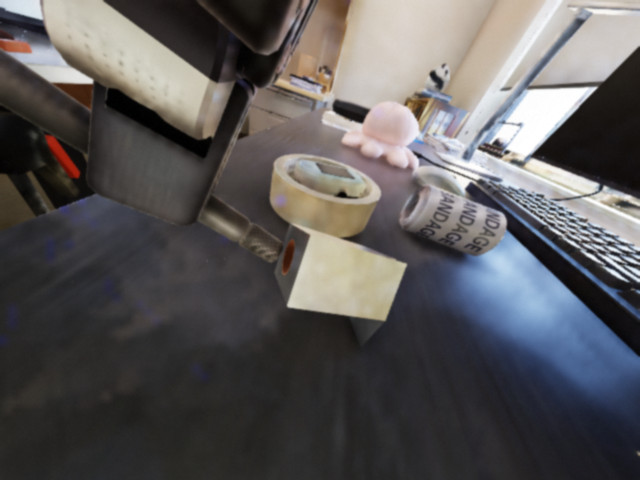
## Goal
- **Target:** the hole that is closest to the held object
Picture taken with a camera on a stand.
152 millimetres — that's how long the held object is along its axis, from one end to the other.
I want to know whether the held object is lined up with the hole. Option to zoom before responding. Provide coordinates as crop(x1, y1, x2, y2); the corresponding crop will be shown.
crop(160, 190, 320, 350)
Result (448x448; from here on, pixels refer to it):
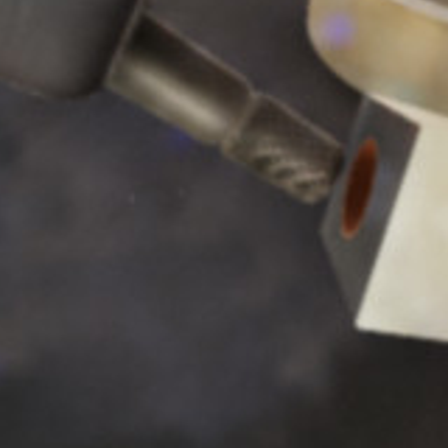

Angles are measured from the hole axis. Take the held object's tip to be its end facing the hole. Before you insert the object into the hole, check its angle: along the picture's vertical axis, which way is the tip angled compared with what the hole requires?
Down

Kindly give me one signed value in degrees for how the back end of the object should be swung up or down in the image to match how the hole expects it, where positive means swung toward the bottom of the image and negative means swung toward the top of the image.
+17°

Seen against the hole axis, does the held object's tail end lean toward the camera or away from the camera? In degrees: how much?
toward, 14°

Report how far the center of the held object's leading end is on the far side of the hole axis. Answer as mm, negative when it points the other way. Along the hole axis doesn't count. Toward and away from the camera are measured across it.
0.1

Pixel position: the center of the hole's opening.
(358, 186)

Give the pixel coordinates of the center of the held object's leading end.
(326, 175)

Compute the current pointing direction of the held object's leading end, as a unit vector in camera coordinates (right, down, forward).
[0.65, 0.53, 0.54]

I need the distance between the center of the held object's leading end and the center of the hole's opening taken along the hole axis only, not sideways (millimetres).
4.6 mm

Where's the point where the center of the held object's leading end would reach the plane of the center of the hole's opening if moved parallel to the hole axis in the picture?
(358, 183)

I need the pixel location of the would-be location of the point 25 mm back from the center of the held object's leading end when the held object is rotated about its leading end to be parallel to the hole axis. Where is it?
(121, 124)
